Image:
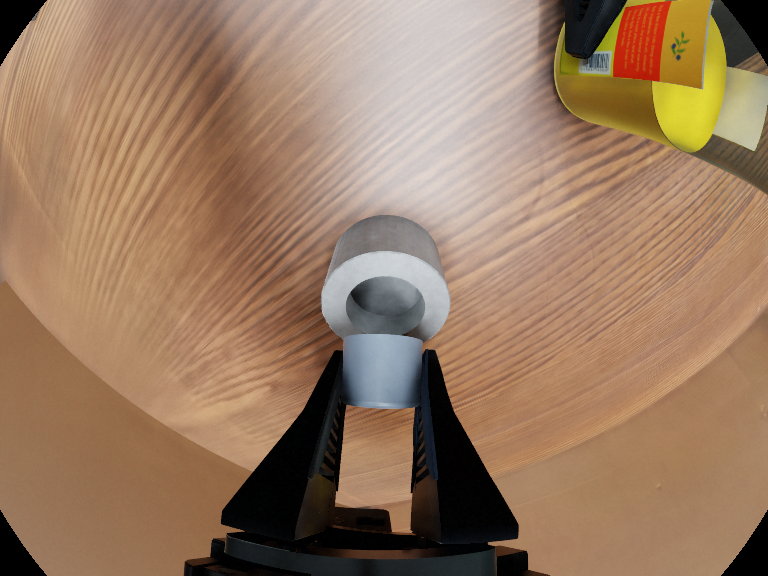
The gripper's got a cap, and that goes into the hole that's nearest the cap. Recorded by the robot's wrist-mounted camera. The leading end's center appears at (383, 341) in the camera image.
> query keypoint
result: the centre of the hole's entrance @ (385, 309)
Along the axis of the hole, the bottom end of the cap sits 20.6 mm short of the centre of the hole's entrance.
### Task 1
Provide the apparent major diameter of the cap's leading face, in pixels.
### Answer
79 px
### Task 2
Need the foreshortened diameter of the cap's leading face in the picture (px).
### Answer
12 px
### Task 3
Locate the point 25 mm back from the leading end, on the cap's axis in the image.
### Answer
(380, 402)
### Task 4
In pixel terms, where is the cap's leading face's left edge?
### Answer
(344, 339)
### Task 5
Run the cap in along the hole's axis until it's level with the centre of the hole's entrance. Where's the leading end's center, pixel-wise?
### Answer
(383, 308)
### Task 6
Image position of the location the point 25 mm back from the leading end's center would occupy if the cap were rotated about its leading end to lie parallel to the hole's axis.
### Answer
(381, 391)
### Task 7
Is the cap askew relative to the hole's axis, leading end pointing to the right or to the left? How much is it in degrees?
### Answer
Right, 1.2°
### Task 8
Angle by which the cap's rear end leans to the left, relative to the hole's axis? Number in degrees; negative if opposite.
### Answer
1.2
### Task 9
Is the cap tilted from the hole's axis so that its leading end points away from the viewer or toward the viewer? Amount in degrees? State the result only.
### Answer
Toward, 34.9°
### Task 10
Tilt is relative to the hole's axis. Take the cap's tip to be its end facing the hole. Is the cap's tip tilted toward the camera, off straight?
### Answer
Yes.
